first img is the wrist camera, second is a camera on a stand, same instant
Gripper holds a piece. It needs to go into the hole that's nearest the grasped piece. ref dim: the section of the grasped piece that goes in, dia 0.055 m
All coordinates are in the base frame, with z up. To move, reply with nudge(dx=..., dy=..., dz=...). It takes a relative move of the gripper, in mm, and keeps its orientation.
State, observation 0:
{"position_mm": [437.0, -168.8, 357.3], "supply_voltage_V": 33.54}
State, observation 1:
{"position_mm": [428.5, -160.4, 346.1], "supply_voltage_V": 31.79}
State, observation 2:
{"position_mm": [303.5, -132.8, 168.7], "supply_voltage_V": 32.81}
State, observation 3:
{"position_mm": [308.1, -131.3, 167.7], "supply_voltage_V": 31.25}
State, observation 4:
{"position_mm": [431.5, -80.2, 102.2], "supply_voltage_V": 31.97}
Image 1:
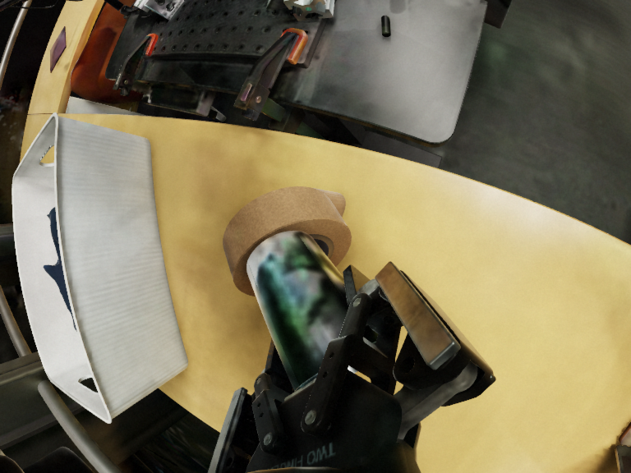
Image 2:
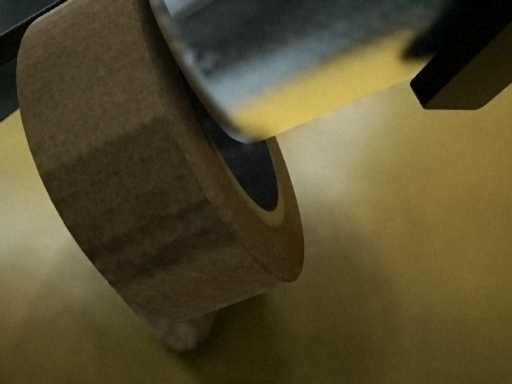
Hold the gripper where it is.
nudge(dx=0.0, dy=0.0, dz=0.0)
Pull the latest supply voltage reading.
31.97 V
